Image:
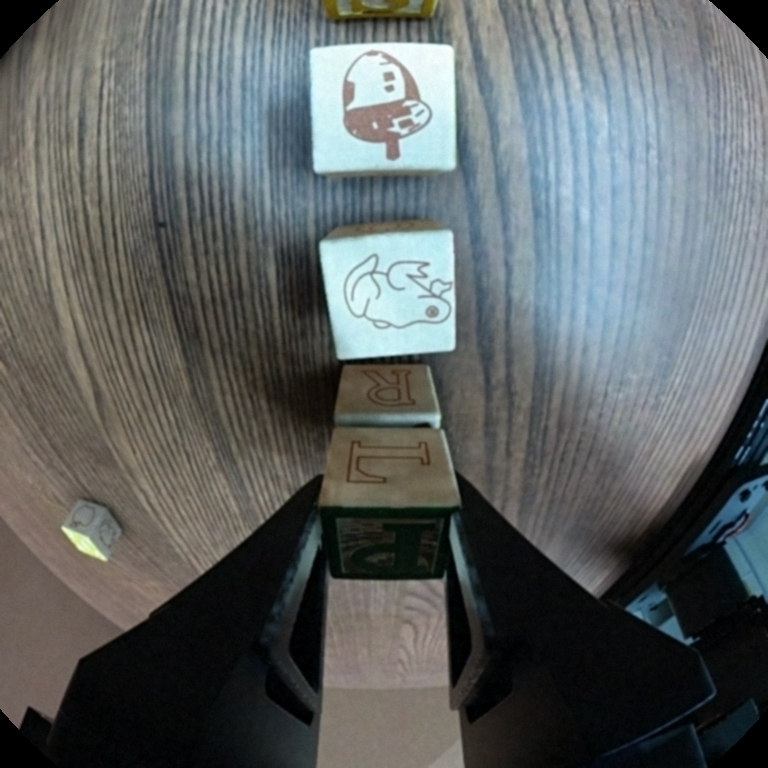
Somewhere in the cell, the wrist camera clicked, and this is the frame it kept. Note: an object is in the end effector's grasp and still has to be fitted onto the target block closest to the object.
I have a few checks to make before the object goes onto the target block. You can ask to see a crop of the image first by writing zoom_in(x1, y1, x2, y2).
zoom_in(260, 380, 480, 600)
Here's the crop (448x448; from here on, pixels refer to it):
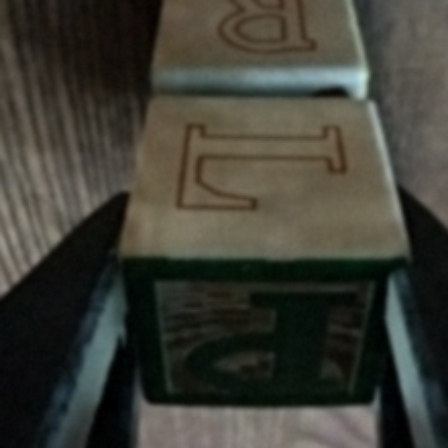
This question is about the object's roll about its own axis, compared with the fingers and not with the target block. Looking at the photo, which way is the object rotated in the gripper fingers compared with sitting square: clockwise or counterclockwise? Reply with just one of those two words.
clockwise
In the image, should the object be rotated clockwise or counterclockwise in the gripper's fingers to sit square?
counterclockwise
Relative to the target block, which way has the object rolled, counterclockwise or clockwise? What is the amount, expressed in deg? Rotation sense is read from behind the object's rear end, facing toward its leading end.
Clockwise, 1°
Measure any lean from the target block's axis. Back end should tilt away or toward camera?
away
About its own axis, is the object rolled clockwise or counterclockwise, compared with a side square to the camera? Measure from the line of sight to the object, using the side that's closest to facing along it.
Clockwise
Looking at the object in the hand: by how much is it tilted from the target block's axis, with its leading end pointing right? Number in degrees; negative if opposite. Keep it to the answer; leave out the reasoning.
0
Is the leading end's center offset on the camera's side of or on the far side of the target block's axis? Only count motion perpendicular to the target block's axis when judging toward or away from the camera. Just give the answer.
Far side
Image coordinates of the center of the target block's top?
(258, 154)
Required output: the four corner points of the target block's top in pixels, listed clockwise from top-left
(147, 73), (370, 72), (351, 219), (165, 220)
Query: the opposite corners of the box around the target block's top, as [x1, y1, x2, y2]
[147, 72, 370, 220]
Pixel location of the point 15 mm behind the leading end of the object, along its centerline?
(261, 254)
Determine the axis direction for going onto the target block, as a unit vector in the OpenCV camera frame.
[0.00, -0.53, 0.85]
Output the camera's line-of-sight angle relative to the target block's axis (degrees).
44°
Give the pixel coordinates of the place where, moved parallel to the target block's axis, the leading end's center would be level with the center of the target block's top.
(260, 163)
